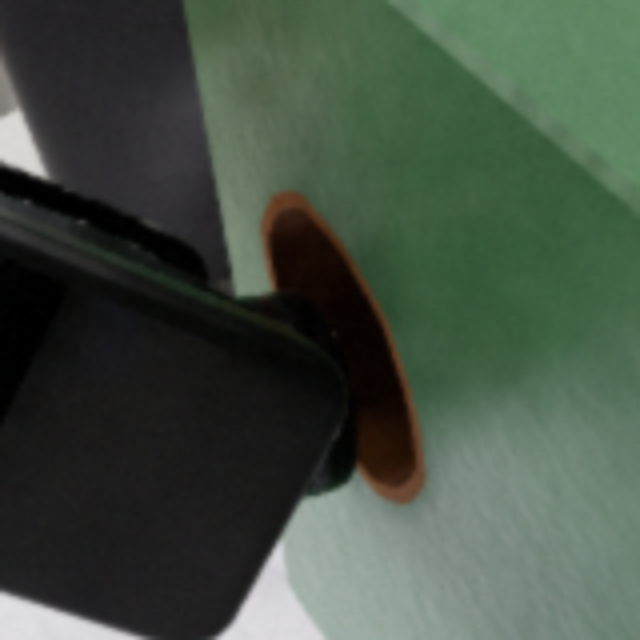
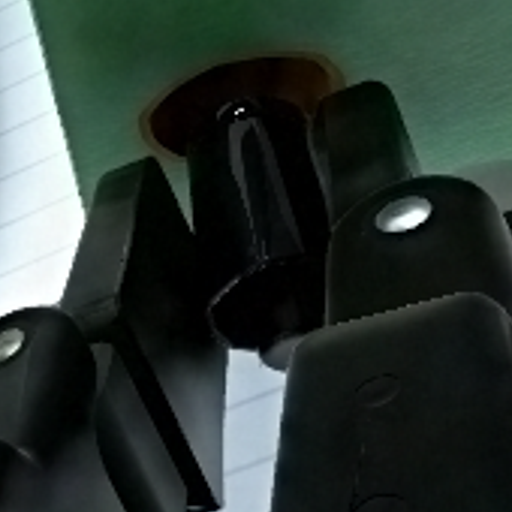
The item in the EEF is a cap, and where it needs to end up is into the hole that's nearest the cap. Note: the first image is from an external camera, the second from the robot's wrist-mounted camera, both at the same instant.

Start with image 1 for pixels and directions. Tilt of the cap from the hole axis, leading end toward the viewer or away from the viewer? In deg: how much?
away, 5°
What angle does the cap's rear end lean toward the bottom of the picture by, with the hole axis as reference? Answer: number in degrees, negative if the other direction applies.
-9
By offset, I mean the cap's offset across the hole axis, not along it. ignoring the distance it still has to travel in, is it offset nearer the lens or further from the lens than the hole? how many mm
further from the lens, 1.8 mm
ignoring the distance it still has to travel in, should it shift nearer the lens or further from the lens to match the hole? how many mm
nearer the lens, 1.8 mm
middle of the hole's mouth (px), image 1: (339, 349)
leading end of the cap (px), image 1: (317, 388)
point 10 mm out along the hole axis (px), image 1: (213, 402)
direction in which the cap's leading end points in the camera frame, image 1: [0.95, -0.22, 0.23]
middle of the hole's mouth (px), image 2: (243, 110)
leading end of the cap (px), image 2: (248, 137)
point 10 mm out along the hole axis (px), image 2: (264, 186)
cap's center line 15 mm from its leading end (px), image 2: (275, 244)
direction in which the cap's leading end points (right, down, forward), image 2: [-0.09, -0.71, 0.70]
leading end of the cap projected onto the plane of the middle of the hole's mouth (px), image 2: (244, 121)
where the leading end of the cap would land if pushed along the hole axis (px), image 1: (343, 377)
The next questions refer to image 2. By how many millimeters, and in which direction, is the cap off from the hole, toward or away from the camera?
2.7 mm away from the camera
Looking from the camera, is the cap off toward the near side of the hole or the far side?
Far side
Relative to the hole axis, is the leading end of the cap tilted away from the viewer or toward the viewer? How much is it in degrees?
away, 10°
